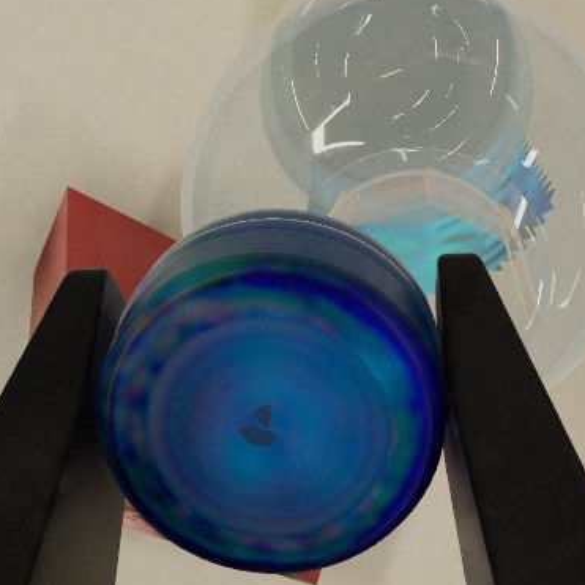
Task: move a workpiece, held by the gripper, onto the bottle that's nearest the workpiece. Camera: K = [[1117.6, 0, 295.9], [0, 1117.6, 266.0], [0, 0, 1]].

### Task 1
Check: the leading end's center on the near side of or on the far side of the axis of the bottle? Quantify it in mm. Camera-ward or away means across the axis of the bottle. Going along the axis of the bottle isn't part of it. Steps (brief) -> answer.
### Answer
Leading end at [280, 359], bottle at [419, 311]
Gap along the axis ≈ 12.3 mm
Pushed straight on, it lands at [289, 316]
Its miss has a component of 10.2 px to the far side
Scale that way ≈ 8.35 px/mm
Offset = 10.2 / 8.35 = 1.2 mm
So: far side, 1.2 mm
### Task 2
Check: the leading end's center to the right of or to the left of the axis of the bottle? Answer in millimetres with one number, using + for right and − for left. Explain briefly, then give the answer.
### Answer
Leading end at [280, 359], bottle at [419, 311]
Gap along the axis ≈ 12.3 mm
Pushed straight on, it lands at [289, 316]
Its miss has a component of 130.2 px left
Scale that way ≈ 8.95 px/mm
Offset = 130.2 / 8.95 = 14.5 mm
So: -14.5
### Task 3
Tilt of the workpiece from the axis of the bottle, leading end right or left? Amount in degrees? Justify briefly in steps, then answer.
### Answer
Leading end at [280, 359]
10 mm back along its center line: [273, 402]
If it were straight, that would be at [272, 401]
The difference has a component of 0.7 px right
At about 10.66 px/mm, that's 0.7 / 10.66 = 0.1 mm
Its rear end leans asin(0.1 / 10) = 1° that way, so its leading end points left
So: left, 1°
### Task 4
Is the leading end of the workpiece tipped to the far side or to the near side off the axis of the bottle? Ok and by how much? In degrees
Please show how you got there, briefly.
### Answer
If it were straight, the workpiece would be seen about 24° from end-on
It's seen about 24° from end-on
Its rear end leans 24 - 24 = 0°
So: 0°
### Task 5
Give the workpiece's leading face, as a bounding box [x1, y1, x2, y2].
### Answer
[124, 207, 440, 498]
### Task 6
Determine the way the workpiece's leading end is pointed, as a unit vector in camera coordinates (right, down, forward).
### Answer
[0.06, -0.33, 0.94]
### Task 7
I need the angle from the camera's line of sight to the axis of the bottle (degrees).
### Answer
21°
